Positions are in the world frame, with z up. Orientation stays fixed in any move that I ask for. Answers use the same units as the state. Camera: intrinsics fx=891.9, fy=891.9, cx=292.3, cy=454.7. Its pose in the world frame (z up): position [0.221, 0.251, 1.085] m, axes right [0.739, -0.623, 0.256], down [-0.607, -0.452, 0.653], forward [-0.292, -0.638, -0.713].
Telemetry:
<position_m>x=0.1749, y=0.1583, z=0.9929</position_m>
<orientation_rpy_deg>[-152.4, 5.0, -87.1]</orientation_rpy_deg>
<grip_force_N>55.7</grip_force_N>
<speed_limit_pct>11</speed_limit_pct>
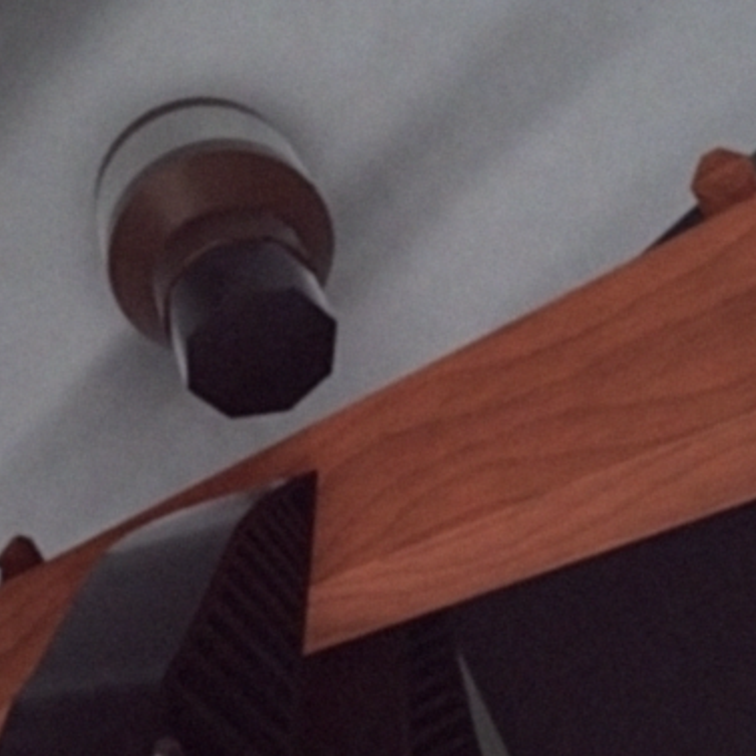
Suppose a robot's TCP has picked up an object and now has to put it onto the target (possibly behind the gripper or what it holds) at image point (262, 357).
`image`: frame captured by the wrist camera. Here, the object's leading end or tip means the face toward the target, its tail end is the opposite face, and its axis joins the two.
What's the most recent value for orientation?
[-152.4, 5.0, -87.1]

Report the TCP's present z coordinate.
0.9929 m

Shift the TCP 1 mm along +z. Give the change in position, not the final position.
x=0.0000, y=0.0000, z=0.0010
